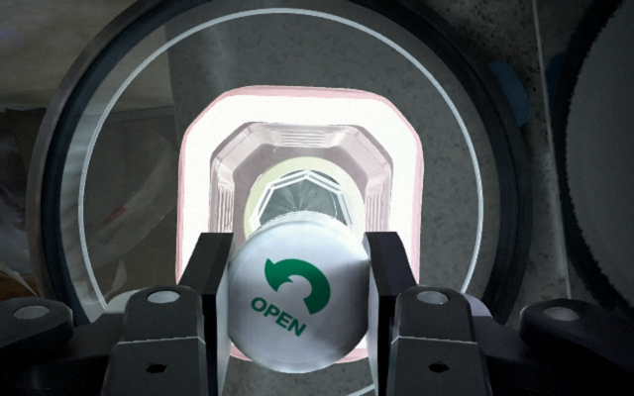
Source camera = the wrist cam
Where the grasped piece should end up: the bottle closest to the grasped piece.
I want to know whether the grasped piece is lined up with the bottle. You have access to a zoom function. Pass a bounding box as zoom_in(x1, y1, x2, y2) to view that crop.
zoom_in(130, 36, 490, 396)
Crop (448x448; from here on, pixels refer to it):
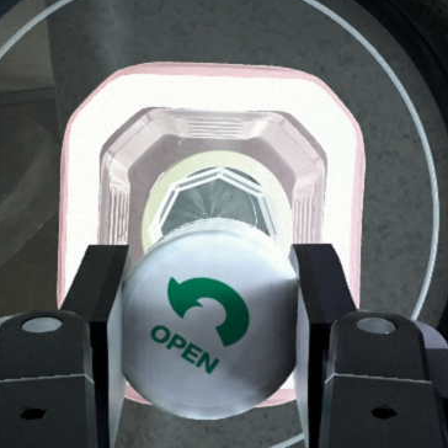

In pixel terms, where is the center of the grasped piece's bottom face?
(214, 306)

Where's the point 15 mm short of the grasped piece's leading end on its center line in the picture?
(213, 319)

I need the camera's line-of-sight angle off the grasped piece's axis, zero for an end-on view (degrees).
8

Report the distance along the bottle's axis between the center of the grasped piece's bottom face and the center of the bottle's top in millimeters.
Unclear from nearly end-on: probably 1 to 19 mm. A side view would help.

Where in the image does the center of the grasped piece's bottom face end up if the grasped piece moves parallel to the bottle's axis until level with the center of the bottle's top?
(213, 302)

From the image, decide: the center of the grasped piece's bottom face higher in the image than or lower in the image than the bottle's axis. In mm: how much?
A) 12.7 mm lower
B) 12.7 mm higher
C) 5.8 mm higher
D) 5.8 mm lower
A

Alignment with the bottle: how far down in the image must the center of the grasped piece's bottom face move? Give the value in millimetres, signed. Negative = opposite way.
-12.7

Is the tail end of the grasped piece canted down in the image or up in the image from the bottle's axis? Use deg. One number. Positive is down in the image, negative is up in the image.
2
